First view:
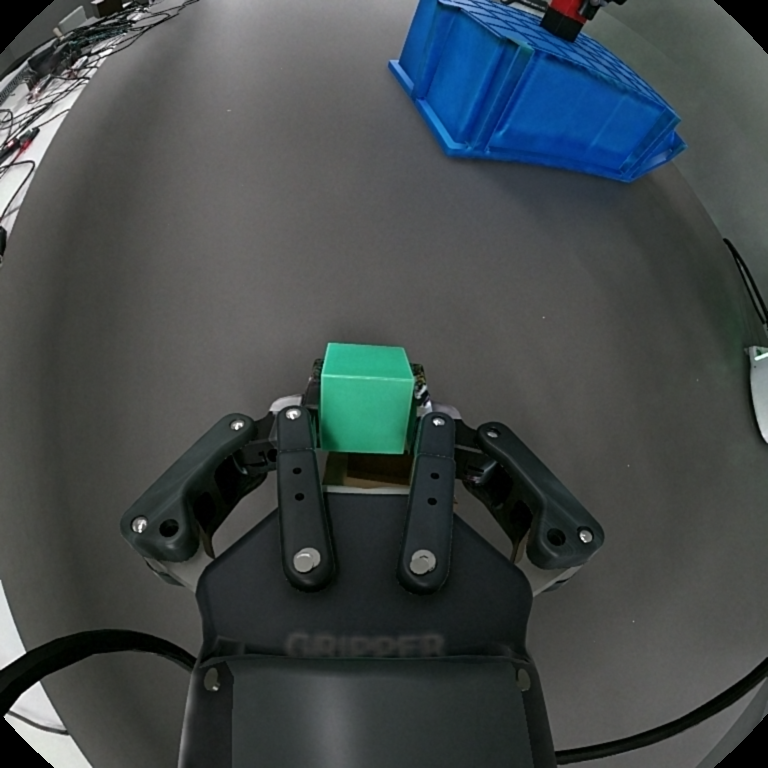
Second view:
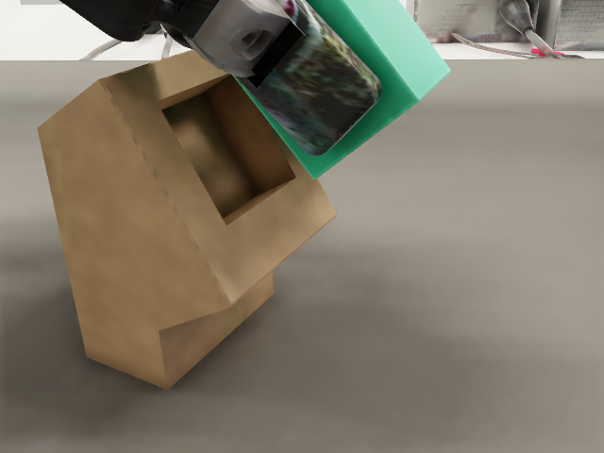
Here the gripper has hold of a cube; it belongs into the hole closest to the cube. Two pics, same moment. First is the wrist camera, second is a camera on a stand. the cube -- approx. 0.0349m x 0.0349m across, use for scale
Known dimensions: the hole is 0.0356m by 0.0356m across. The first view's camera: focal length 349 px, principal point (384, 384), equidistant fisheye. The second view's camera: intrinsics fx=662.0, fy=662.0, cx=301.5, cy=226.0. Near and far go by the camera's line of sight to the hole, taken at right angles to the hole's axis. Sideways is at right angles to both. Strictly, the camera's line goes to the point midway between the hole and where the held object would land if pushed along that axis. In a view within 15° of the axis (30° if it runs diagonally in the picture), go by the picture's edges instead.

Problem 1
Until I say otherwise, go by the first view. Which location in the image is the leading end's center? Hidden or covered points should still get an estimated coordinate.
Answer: (361, 429)
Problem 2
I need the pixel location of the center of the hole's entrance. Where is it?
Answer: (385, 463)
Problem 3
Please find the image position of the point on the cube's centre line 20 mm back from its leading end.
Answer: (364, 391)
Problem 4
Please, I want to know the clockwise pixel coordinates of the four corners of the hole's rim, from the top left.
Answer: (349, 441), (415, 451), (427, 487), (346, 476)
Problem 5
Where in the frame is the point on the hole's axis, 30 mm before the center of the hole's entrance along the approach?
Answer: (398, 405)
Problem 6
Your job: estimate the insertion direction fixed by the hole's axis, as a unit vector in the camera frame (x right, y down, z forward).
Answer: [-0.20, 0.95, 0.26]
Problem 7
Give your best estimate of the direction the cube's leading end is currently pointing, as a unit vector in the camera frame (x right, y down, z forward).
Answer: [-0.10, 0.89, 0.44]
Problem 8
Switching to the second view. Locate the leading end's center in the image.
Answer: (299, 110)
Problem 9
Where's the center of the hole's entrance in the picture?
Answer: (232, 142)
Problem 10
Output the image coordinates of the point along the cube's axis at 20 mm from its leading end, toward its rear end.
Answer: (351, 65)
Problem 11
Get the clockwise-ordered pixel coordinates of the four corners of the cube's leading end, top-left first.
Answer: (228, 71), (286, 48), (358, 142), (313, 181)
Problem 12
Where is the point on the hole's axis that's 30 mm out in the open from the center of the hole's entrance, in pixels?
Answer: (313, 98)
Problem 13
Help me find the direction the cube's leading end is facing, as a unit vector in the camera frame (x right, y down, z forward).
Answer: [-0.68, 0.48, 0.55]
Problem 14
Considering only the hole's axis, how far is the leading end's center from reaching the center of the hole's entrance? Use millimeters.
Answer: 14.9 mm
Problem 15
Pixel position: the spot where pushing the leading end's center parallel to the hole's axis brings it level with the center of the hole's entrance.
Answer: (261, 130)
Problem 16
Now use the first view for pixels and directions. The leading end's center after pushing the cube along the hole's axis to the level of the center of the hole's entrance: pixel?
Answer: (356, 458)
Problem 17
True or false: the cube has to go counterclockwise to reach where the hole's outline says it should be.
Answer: False.
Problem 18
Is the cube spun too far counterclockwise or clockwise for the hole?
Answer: Counterclockwise
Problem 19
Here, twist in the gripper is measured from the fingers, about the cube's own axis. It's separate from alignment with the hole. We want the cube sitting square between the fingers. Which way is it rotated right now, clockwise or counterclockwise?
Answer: Right now it's rotated counterclockwise, by 2°.
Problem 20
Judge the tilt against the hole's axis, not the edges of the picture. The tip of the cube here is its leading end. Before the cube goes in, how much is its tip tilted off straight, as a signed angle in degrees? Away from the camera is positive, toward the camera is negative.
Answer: +11°
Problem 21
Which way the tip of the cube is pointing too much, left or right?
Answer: It points too much to the right.
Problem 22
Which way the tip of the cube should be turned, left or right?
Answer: It should be turned to the left.
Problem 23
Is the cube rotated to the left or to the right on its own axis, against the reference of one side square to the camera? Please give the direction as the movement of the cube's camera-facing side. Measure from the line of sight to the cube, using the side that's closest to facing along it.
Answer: Right
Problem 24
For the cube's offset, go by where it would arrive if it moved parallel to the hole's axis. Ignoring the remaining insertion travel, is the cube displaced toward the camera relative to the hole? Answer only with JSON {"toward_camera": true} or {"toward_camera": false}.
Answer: {"toward_camera": true}
